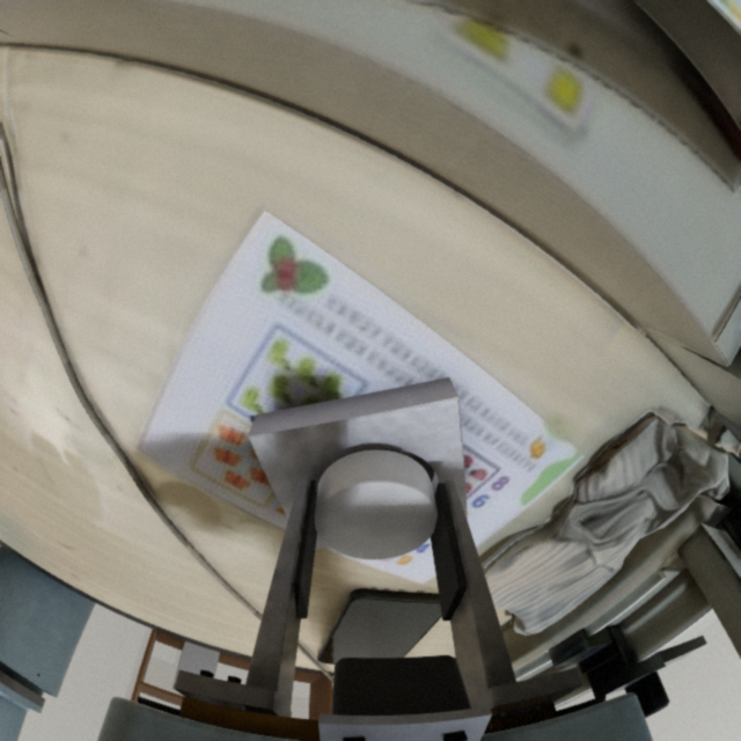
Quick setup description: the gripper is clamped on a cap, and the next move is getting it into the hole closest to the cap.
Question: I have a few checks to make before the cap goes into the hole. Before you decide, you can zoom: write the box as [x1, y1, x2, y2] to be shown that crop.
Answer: [280, 350, 550, 620]
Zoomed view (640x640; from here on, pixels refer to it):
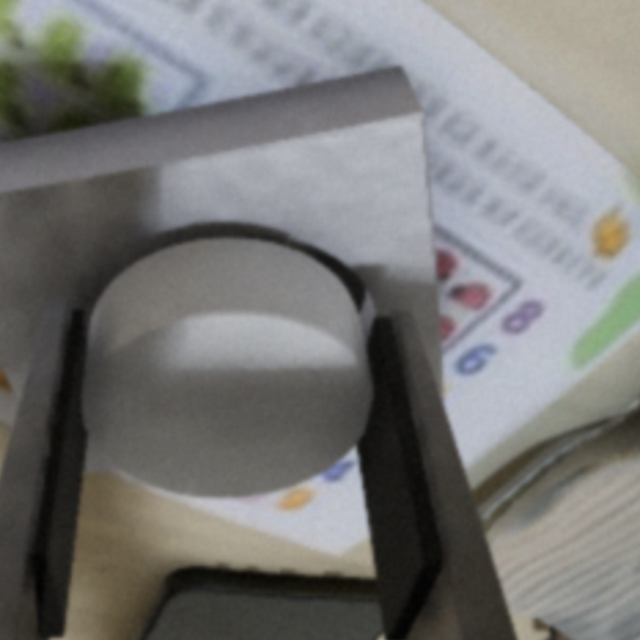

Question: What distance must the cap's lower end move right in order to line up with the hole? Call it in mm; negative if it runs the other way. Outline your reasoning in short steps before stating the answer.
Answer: Leading end at x=224, y=342, hole at x=242, y=339
Gap along the axis ≈ 5.4 mm
Pushed straight in, it lands at x=223, y=323
Its miss has a component of 17.6 px left
Scale that way ≈ 5.0 px/mm
Offset = 17.6 / 5.0 = 3.5 mm
Answer: 3.5

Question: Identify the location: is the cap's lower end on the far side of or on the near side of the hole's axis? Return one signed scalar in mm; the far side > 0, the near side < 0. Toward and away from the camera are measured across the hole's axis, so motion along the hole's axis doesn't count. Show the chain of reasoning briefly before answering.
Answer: Leading end at x=224, y=342, hole at x=242, y=339
Gap along the axis ≈ 5.4 mm
Pushed straight in, it lands at x=223, y=323
Its miss has a component of 17.7 px to the near side
Scale that way ≈ 3.49 px/mm
Offset = 17.7 / 3.49 = 5.1 mm
Answer: -5.1

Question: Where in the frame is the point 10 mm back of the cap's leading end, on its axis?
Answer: x=226, y=379

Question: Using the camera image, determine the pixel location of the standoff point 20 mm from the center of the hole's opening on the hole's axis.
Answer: x=249, y=414

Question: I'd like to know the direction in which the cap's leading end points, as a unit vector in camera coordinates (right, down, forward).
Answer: [-0.02, -0.44, 0.90]
